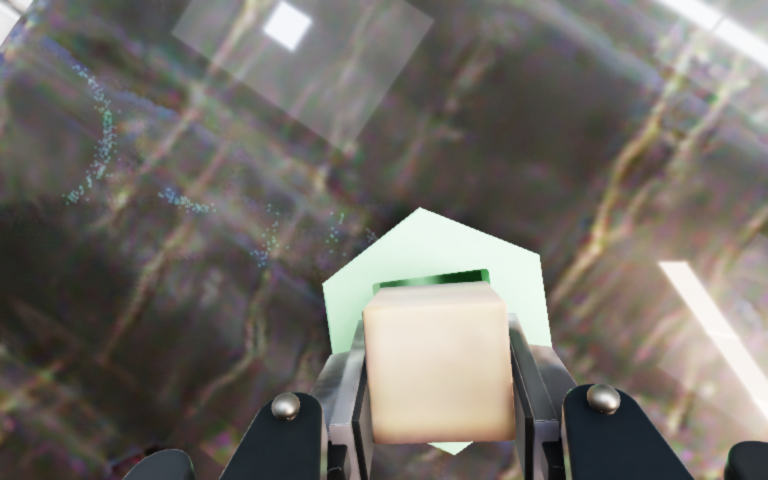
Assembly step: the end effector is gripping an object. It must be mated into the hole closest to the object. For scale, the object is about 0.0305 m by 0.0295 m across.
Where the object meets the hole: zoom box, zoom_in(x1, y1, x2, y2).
zoom_in(330, 220, 570, 460)
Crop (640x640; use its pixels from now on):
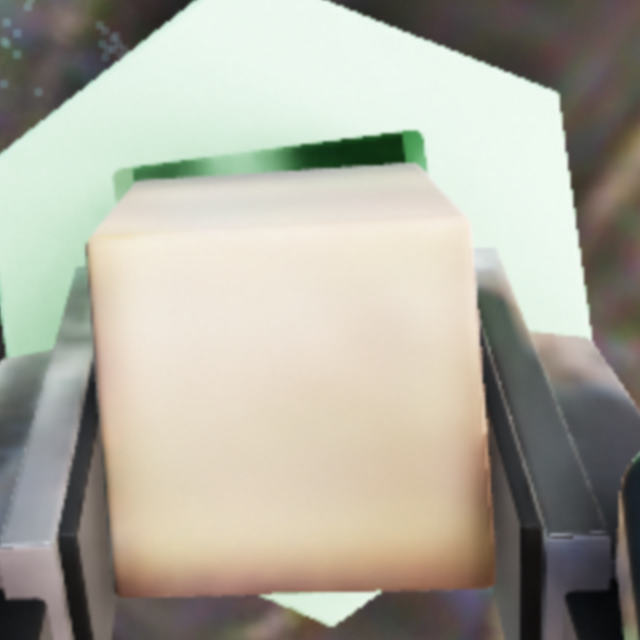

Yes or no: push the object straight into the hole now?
No. Roll the object 4° counterclockwise, as seen from its back end. Then slide it straight in.

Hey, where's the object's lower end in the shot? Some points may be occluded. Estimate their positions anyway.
(284, 308)

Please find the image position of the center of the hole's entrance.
(286, 299)

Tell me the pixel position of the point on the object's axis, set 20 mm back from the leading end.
(286, 362)

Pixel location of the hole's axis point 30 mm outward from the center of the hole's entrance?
(295, 380)

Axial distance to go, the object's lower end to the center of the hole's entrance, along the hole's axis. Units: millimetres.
Hard to tell when looking along the axis: about 0 to 14 mm. A look from the side would settle it.

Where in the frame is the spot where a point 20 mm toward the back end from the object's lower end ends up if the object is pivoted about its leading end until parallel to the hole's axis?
(290, 360)

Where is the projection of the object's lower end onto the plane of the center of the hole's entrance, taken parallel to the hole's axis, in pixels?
(284, 302)
